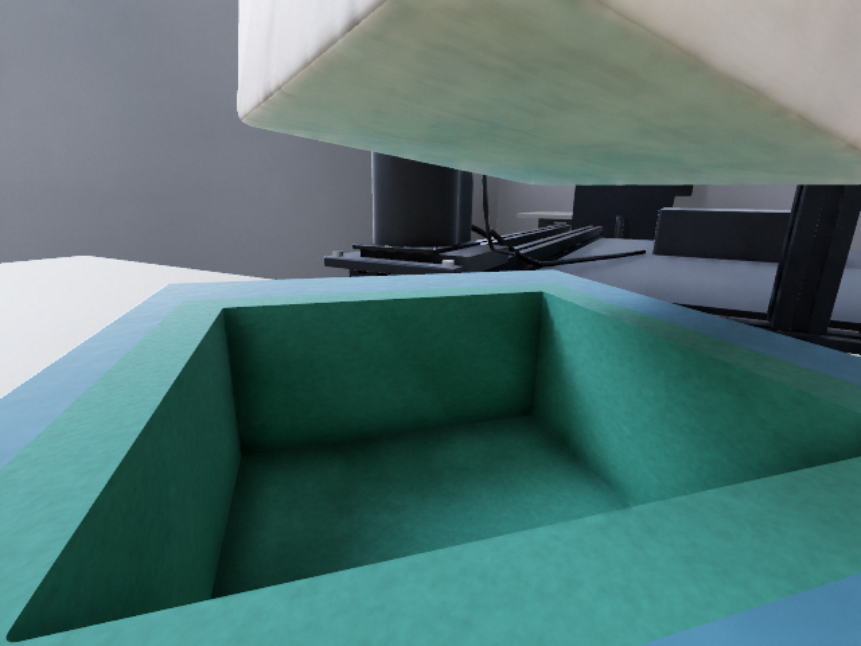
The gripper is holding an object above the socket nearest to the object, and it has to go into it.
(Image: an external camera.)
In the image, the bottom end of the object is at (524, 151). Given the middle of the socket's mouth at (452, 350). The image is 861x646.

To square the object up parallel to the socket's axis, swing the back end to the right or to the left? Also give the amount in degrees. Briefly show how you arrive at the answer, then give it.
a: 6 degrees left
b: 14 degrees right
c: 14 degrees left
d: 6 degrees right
Leading end at (524, 151)
10 mm back along its center line: (535, 86)
If it were straight, that would be at (529, 85)
The difference has a component of 6.4 px to the right
At about 6.24 px/mm, that's 6.4 / 6.24 = 1.0 mm
Its back end leans asin(1.0 / 10) = 6° that way, so its leading end points to the left
So: a

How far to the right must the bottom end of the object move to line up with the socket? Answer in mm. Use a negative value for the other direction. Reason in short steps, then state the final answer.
Leading end at (524, 151), socket at (452, 350)
Gap along the axis ≈ 32.3 mm
Pushed straight in, it lands at (512, 333)
Its miss has a component of 58.8 px to the right
Scale that way ≈ 5.65 px/mm
Offset = 58.8 / 5.65 = 10.4 mm
So: -10.4

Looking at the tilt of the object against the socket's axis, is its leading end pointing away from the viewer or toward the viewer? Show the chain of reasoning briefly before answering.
Leading end at (524, 151)
10 mm back along its center line: (535, 86)
If it were straight, that would be at (529, 85)
The difference has a component of 1.0 px away from the viewer
At about 1.62 px/mm, that's 1.0 / 1.62 = 0.6 mm
Its back end leans asin(0.6 / 10) = 3° that way, so its leading end points toward the viewer
So: toward

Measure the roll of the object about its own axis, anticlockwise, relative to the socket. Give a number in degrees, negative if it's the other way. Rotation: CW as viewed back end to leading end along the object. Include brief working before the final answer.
Across its leading end, its midline runs from (281, 87) to (659, 186)
Matched to the socket, that would run from (275, 102) to (702, 185)
So it's rolled about 14° anticlockwise
So: +14

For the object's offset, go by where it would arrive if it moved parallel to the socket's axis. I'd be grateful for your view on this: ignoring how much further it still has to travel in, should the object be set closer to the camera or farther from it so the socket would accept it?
closer

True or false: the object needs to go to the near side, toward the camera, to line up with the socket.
True

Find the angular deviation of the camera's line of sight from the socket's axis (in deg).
70 degrees

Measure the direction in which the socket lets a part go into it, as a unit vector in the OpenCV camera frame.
[-0.01, 0.96, 0.28]

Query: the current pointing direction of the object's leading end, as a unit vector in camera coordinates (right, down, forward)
[-0.12, 0.97, 0.23]

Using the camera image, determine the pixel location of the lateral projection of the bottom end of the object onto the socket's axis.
(458, 142)

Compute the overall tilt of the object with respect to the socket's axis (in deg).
7 degrees
